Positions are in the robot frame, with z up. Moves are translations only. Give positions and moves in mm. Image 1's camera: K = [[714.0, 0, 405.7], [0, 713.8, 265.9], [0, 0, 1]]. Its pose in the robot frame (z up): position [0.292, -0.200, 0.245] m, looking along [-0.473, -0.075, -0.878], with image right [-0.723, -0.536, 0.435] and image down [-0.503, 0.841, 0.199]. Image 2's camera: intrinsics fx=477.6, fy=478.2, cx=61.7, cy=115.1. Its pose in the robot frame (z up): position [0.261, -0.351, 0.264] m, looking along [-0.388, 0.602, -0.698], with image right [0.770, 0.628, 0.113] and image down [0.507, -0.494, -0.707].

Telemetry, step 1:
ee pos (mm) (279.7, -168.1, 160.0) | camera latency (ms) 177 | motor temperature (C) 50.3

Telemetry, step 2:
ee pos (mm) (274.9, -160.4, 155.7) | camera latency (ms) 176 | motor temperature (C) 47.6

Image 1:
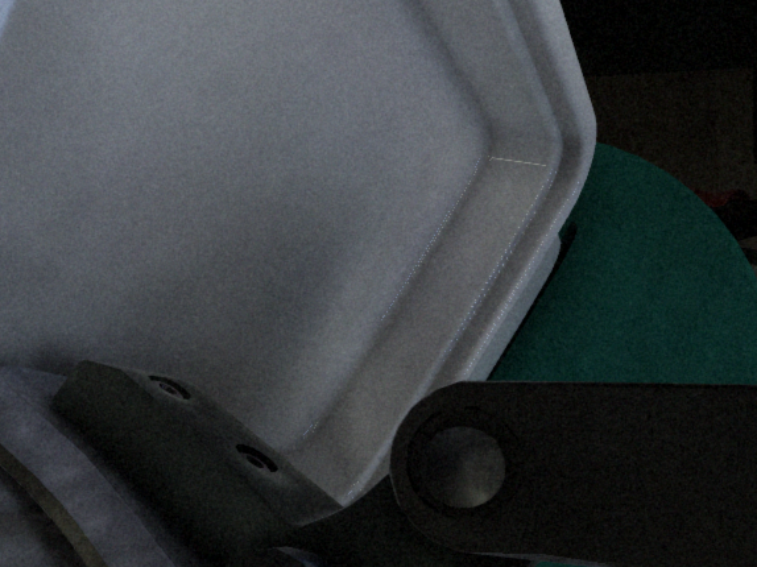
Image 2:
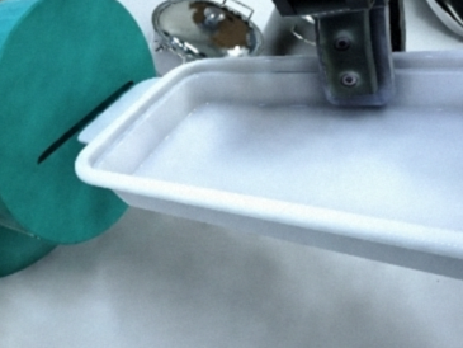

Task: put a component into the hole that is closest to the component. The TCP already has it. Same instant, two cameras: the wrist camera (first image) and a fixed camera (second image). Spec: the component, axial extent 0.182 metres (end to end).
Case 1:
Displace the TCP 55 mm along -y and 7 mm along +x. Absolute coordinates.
(281.9, -215.4, 155.7)
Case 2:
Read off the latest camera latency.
176 ms
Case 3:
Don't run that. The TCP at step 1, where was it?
(279.7, -168.1, 160.0)
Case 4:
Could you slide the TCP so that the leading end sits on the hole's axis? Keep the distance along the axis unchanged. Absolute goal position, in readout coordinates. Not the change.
(277.4, -161.1, 151.6)
